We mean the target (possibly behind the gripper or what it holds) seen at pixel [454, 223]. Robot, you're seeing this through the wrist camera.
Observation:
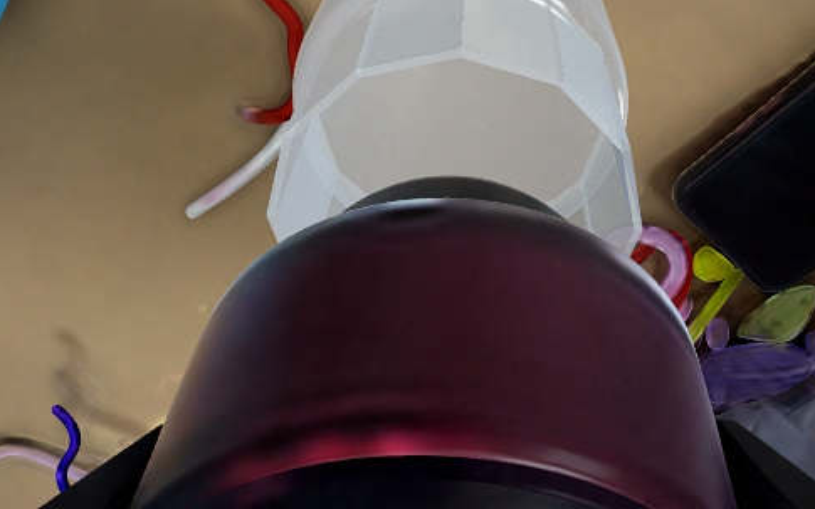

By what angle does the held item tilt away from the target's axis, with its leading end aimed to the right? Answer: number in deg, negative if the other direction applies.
0.3
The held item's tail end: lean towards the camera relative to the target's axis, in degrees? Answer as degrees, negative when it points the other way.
0.3
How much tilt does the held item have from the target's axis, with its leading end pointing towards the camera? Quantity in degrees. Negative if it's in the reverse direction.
-0.3
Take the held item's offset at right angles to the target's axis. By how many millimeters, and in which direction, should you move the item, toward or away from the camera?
9 mm toward the camera
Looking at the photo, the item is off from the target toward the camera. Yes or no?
No
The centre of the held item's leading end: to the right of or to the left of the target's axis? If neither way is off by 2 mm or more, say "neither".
neither
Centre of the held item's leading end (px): (454, 288)
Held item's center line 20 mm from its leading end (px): (449, 376)
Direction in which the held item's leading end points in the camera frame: [0.02, -0.52, 0.85]
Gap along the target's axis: 6 mm
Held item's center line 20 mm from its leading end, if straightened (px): (449, 377)
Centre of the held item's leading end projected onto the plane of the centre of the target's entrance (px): (455, 266)
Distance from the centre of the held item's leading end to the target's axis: 9 mm
